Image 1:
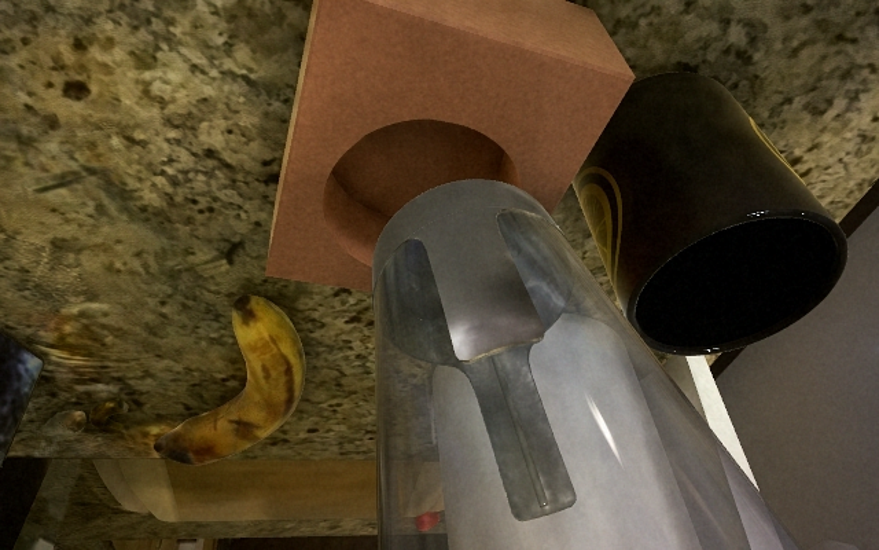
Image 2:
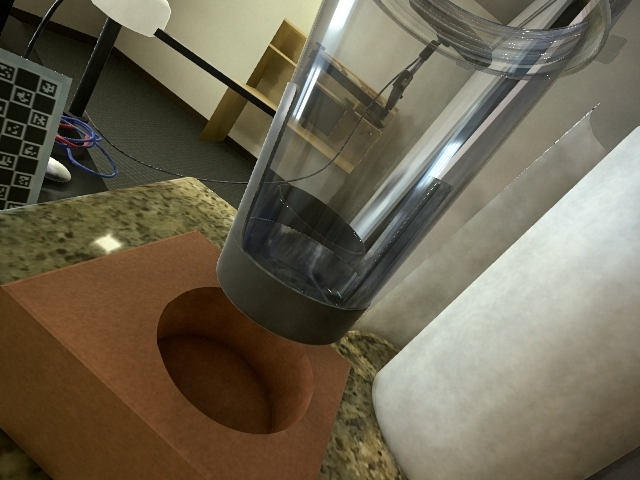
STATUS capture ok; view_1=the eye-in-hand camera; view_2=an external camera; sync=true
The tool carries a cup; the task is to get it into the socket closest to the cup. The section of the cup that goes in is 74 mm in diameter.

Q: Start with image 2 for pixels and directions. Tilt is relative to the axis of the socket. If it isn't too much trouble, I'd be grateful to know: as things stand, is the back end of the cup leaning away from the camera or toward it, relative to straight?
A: Away
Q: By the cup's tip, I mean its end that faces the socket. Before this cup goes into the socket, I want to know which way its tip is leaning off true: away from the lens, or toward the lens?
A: Toward the lens
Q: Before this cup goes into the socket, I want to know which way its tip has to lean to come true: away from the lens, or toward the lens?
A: Away from the lens
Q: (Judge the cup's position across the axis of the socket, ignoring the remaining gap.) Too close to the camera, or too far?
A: Too far.
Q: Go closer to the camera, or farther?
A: Closer.
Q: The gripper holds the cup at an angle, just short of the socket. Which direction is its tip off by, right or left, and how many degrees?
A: Right, 7.7 degrees
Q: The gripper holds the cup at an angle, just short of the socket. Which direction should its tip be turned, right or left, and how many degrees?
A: Left, 7.7 degrees
